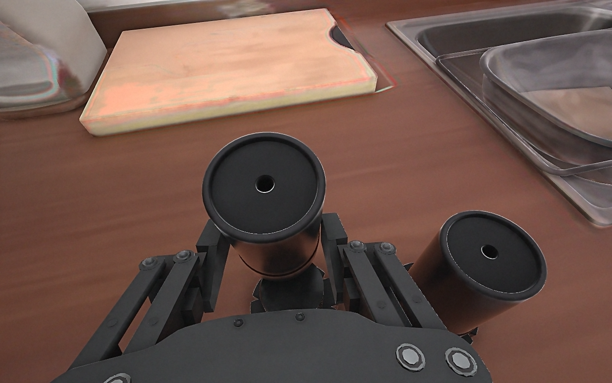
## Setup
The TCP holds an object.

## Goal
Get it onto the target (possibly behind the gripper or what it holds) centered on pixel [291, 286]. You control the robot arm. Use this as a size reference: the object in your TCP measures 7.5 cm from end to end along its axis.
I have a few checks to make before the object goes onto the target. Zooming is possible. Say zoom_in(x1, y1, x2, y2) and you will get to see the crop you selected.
zoom_in(160, 10, 470, 320)
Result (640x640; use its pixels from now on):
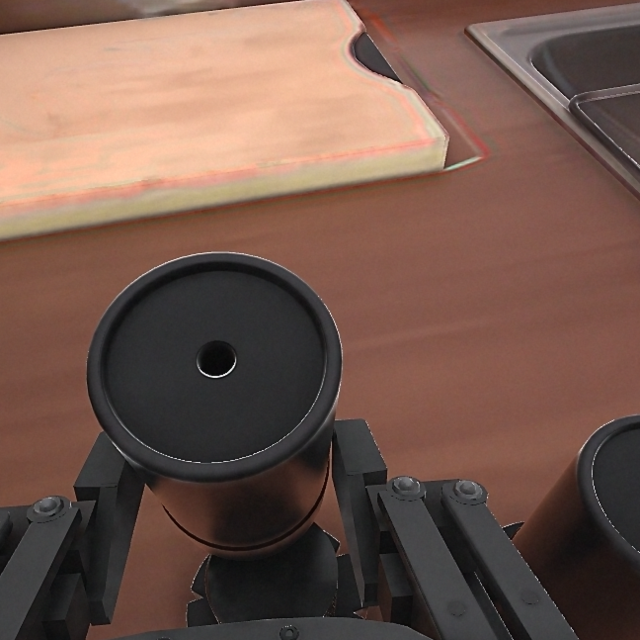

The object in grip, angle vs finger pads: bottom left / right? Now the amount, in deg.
Right, 3 degrees

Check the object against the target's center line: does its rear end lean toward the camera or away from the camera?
Toward

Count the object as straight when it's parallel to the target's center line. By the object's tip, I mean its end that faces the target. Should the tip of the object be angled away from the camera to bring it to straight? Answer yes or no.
no

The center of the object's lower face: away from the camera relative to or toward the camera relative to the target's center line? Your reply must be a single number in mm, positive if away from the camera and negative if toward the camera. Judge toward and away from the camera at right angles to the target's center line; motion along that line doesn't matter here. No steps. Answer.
22.8
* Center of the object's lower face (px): (247, 479)
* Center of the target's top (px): (272, 570)
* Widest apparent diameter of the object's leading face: 159 px
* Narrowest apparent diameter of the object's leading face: 152 px
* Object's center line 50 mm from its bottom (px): (229, 412)
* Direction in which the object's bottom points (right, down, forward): [-0.02, 0.43, 0.90]
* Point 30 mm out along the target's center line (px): (263, 523)
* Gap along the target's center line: 9.7 mm
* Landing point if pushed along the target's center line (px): (250, 495)
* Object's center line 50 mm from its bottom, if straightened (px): (222, 363)
